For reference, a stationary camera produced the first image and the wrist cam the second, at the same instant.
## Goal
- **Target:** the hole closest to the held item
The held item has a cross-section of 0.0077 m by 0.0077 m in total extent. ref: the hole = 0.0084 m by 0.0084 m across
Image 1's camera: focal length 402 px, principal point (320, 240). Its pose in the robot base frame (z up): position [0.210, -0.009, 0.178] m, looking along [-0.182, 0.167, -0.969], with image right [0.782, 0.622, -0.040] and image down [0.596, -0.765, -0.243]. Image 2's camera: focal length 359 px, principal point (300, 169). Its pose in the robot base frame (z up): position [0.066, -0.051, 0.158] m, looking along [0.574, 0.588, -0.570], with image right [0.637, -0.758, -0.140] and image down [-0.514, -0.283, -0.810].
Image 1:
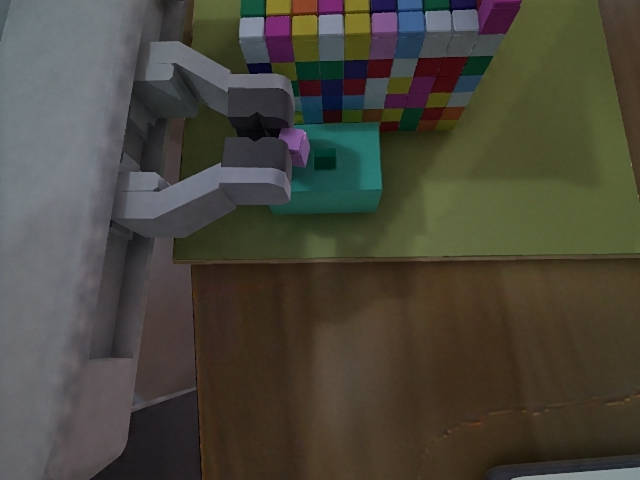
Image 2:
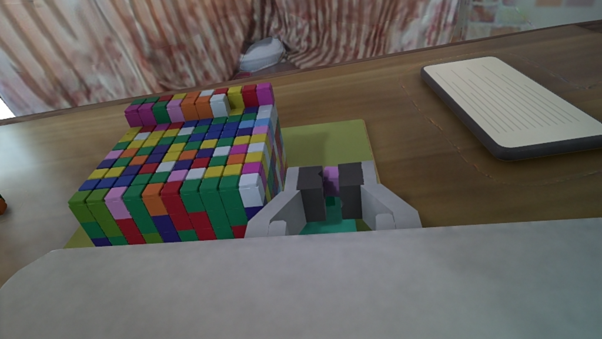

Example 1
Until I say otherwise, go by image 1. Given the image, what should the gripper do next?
Tilt the held item's tail end 4° to the right, pivoting on its lower end. Turn it 12° anticlockwise, as seen from its tail end. Move the held item 9.4 mm to the right and 3.6 mm further from the camera. Then slide it straight in.
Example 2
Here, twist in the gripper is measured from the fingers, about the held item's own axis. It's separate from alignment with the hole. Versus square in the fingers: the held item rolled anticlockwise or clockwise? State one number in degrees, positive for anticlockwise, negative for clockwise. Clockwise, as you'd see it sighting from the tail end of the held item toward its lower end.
-9
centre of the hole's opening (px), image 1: (324, 158)
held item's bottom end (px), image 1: (296, 155)
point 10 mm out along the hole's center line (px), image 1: (323, 146)
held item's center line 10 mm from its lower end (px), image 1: (290, 141)
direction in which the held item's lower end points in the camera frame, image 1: [0.12, 0.25, 0.96]
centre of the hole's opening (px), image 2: (326, 200)
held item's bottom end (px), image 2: (334, 191)
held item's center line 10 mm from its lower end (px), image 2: (332, 174)
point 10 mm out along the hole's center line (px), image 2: (324, 184)
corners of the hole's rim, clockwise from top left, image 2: (317, 196), (334, 194), (335, 205), (317, 207)
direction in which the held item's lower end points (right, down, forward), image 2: [0.15, 0.76, 0.63]
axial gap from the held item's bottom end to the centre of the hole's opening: 12.8 mm
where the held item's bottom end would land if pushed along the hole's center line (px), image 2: (336, 212)
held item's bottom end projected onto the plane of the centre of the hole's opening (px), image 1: (300, 171)
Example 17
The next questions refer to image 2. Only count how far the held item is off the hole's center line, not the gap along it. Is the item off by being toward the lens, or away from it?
Toward the lens, 9.0 mm.
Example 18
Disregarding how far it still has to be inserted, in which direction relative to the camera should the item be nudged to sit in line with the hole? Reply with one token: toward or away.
away
